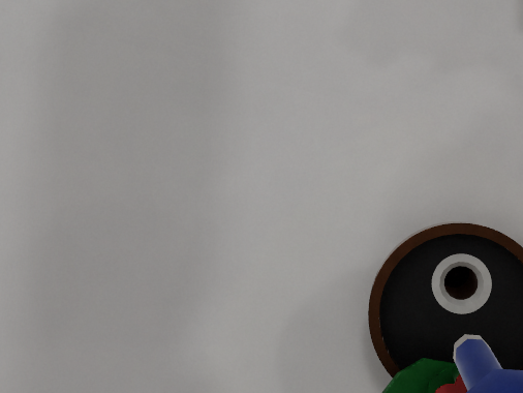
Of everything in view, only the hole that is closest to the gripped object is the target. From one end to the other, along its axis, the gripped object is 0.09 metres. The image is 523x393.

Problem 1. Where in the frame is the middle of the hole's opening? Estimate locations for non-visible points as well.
[461, 283]
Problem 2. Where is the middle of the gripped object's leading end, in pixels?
[469, 349]
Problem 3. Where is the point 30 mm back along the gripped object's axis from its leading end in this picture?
[488, 385]
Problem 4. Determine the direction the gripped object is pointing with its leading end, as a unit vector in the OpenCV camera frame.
[-0.03, -0.06, 1.00]
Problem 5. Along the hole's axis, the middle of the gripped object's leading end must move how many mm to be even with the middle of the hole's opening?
Unclear from nearly end-on: about 57 to 91 mm. A side view would help.
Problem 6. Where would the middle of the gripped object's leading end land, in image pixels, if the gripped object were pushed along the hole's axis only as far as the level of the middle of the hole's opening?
[451, 309]
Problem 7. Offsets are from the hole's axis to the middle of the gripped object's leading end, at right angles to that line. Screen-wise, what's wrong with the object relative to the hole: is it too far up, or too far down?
It's too far down on the screen.
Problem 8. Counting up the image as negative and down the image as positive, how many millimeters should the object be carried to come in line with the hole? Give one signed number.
-9 mm
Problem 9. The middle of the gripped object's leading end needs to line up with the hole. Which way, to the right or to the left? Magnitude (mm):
Right, 4 mm
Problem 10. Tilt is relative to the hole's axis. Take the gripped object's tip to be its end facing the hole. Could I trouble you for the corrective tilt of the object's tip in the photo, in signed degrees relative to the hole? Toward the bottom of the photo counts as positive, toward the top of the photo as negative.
+6°
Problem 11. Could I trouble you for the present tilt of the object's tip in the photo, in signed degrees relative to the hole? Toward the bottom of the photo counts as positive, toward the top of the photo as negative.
-6°
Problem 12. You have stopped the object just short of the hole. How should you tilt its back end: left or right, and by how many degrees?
Left, 4°
